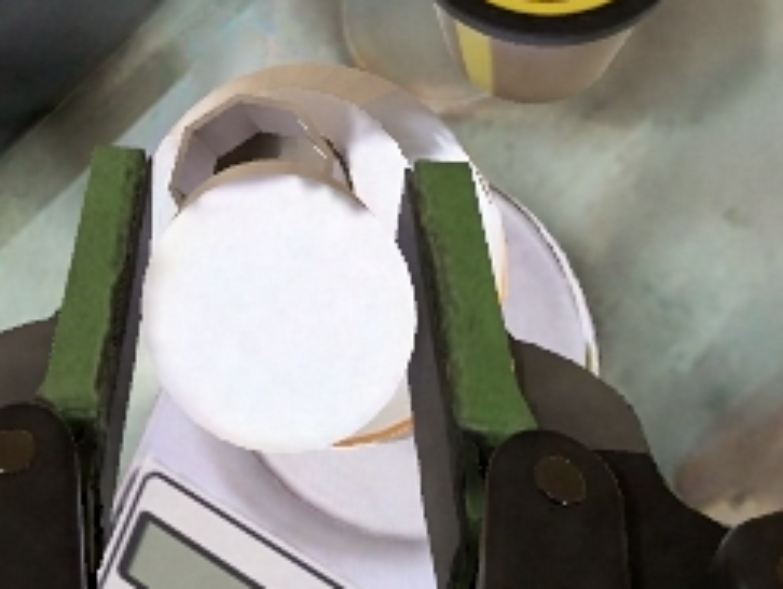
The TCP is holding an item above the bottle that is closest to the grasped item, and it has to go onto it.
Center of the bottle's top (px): (250, 173)
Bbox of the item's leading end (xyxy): [158, 159, 392, 397]
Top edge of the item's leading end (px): (269, 159)
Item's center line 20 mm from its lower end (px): (277, 315)
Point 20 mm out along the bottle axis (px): (219, 138)
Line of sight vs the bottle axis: 18.8 deg
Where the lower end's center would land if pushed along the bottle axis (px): (284, 285)

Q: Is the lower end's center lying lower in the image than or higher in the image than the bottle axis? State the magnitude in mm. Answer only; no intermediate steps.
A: Lower, 17.4 mm

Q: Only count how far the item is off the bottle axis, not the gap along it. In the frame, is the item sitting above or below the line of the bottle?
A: Below

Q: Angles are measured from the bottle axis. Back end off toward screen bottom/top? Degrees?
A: Toward screen bottom, 20.7°

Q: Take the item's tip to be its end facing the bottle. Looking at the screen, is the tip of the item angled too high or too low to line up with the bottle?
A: Too high

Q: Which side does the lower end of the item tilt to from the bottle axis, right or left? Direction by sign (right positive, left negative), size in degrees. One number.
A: -10.6
